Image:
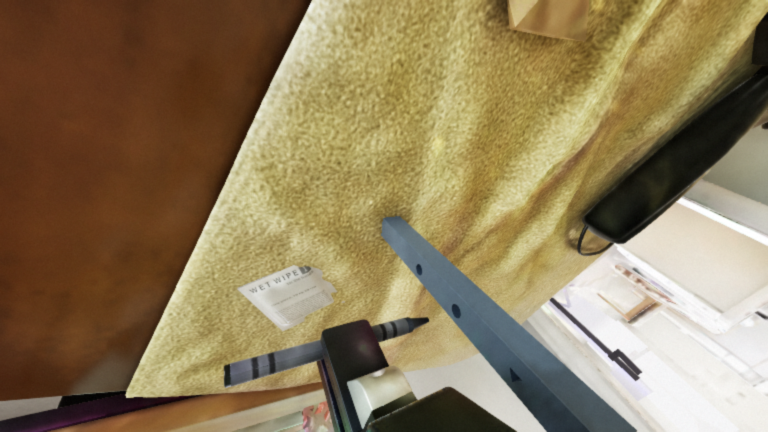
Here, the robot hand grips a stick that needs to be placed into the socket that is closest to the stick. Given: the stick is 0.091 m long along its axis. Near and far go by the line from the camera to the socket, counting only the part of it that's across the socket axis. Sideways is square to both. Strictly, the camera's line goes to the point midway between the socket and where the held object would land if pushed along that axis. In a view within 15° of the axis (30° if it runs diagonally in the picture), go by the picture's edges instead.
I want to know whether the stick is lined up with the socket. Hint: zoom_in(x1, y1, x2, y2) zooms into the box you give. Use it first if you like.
zoom_in(370, 260, 490, 380)
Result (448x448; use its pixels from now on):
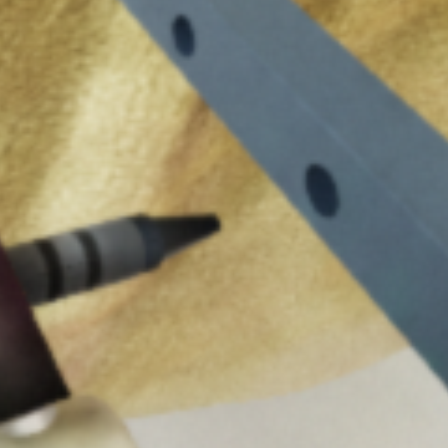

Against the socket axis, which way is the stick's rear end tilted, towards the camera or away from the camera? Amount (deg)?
8 degrees towards

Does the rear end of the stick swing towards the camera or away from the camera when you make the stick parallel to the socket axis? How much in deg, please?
8 degrees away

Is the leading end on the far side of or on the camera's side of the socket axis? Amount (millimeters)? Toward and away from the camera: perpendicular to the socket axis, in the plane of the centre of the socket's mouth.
0.1 mm to the camera's side

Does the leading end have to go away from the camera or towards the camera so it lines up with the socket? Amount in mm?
0.1 mm away

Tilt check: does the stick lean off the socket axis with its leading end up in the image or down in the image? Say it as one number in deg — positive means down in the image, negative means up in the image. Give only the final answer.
0

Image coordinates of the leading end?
[217, 222]

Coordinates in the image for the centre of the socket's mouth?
[321, 190]

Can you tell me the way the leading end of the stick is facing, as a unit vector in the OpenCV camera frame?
[0.86, -0.03, 0.50]

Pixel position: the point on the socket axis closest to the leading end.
[216, 221]

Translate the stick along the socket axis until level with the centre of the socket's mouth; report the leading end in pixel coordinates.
[322, 191]
